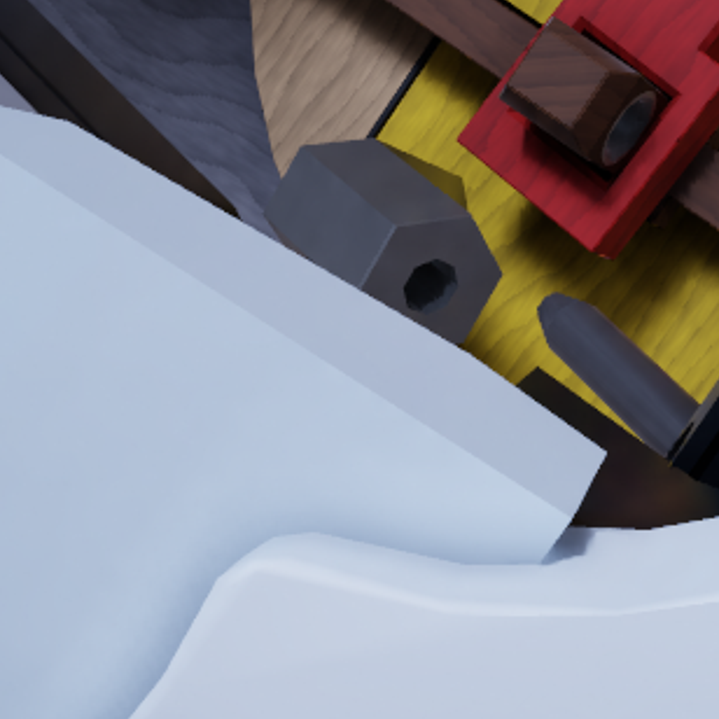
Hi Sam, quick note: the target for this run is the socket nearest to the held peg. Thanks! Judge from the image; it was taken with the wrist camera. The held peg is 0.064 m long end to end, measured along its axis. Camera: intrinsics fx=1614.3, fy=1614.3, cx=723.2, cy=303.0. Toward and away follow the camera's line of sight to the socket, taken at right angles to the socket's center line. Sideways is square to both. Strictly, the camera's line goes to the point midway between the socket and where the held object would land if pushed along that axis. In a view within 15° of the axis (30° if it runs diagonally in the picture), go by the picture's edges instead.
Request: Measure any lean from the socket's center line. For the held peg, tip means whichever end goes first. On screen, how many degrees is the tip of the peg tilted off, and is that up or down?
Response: 4°, up
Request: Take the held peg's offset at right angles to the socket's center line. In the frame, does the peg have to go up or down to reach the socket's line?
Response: It has to go down in the frame.
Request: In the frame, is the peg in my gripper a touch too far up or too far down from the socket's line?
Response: up
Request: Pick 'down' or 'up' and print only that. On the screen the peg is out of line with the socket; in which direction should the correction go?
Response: down
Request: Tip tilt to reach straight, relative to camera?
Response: 7° away from the camera.
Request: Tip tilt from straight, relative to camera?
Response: 7° toward the camera.
